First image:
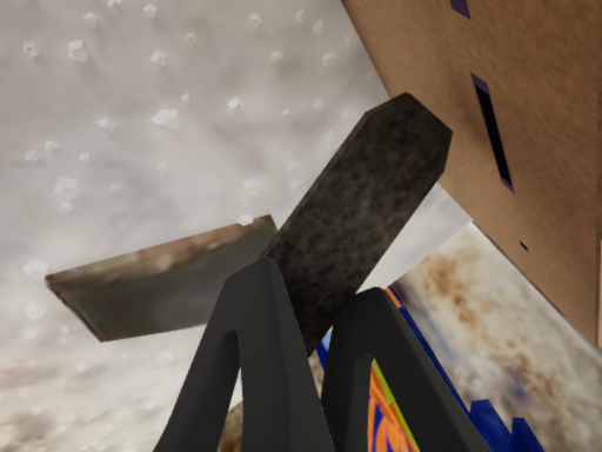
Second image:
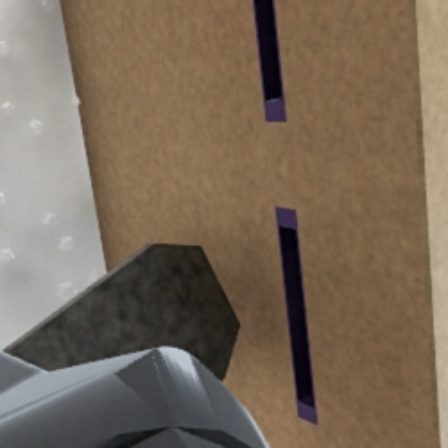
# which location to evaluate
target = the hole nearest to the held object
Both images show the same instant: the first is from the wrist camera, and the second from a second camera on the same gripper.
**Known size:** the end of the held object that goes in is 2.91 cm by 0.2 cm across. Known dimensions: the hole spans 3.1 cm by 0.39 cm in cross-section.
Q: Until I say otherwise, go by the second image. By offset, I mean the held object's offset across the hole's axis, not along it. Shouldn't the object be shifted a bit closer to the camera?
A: Yes

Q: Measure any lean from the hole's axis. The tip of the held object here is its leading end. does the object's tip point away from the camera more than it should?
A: yes

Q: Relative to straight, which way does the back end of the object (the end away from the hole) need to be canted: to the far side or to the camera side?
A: Far side

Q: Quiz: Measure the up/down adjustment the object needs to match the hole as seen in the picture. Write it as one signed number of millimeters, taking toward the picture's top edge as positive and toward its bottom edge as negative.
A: -9.8 mm

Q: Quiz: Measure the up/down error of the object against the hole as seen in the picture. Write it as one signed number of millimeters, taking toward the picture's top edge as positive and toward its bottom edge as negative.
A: +9.8 mm

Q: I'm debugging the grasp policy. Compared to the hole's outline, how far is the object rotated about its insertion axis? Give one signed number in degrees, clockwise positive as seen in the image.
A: -8.7°

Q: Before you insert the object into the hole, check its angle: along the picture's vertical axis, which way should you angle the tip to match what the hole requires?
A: Down

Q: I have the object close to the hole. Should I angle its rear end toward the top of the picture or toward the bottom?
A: Top
